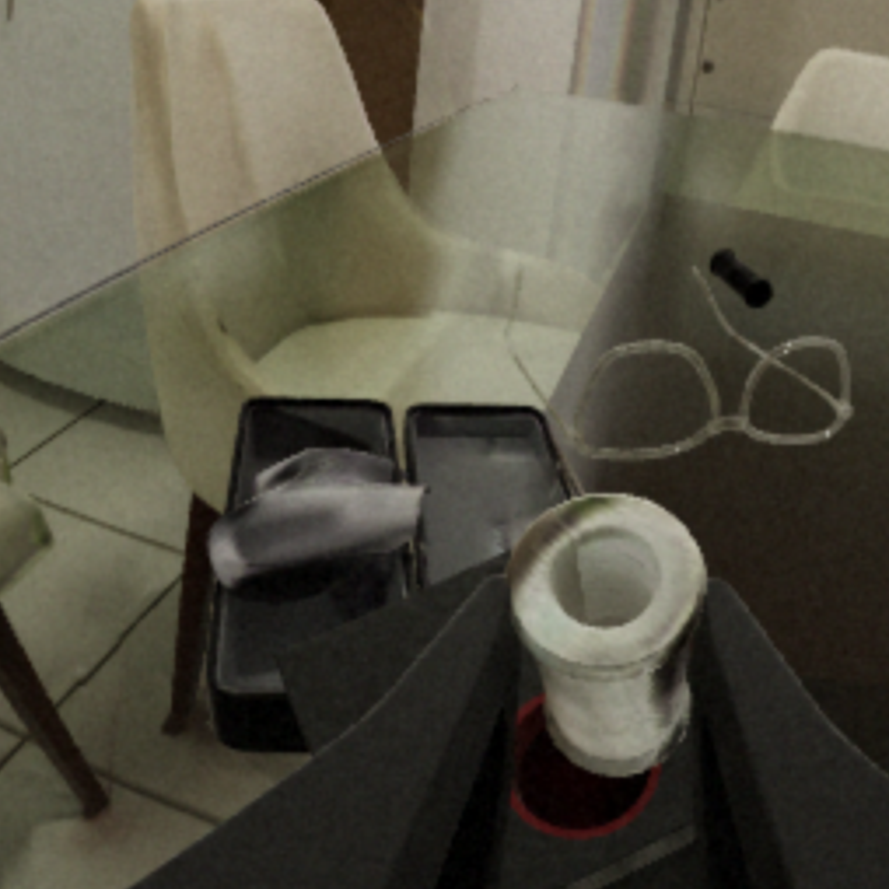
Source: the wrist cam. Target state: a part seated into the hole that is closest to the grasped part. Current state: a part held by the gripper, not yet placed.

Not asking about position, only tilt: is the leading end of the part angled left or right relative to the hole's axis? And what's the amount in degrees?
0 degrees
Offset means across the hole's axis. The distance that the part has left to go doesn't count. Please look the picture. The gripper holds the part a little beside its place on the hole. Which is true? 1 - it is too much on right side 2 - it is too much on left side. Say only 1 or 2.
1
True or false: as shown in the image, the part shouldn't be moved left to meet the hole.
False
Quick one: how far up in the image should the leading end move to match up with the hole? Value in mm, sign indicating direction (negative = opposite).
0.5
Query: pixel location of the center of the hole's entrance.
[578, 760]
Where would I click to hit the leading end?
[617, 709]
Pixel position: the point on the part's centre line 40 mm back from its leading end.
[604, 613]
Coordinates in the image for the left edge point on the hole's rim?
[505, 759]
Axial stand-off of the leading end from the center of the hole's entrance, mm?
Hard to tell from nearly end-on: about 32 to 52 mm. A side view would settle it.
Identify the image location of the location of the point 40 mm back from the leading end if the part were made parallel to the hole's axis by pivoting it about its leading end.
[604, 618]
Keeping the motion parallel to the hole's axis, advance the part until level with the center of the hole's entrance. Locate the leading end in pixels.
[625, 762]
